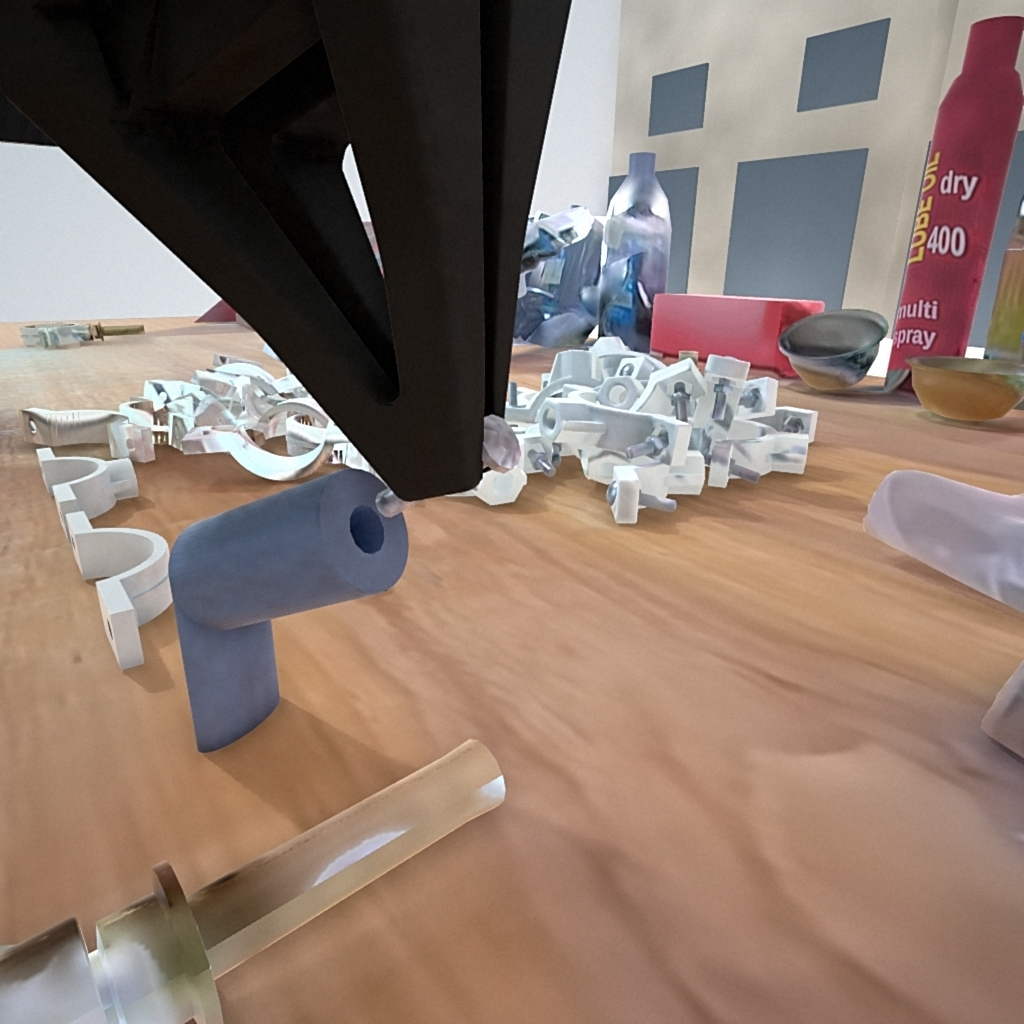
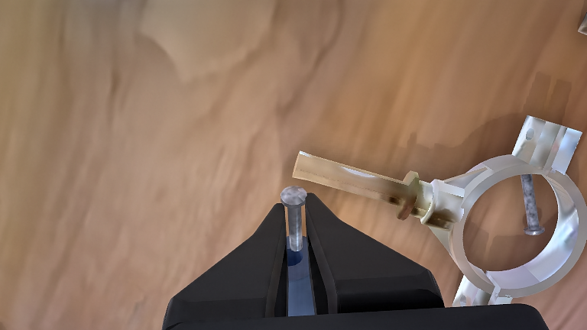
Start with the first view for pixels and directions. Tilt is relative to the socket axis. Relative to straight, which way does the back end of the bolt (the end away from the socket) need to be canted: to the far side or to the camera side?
Far side
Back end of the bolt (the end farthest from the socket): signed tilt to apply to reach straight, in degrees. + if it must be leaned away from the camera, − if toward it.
9°
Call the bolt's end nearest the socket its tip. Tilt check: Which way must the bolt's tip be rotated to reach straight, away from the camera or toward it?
The tip must be rotated 9° toward the camera.
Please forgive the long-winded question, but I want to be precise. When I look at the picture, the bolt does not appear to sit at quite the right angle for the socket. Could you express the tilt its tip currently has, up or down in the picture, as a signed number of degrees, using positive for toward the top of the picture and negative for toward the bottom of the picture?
-7°
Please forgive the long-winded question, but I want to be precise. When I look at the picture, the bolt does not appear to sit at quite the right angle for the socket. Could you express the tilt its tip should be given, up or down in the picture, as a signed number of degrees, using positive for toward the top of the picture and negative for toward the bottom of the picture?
+7°
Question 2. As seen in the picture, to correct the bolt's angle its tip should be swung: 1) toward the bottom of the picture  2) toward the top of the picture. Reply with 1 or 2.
2
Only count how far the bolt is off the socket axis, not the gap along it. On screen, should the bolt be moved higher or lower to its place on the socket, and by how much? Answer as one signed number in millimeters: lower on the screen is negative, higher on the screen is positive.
-3.1 mm
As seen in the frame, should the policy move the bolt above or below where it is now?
Below
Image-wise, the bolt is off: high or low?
High
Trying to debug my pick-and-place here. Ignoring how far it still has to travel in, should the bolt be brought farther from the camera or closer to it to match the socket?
Farther
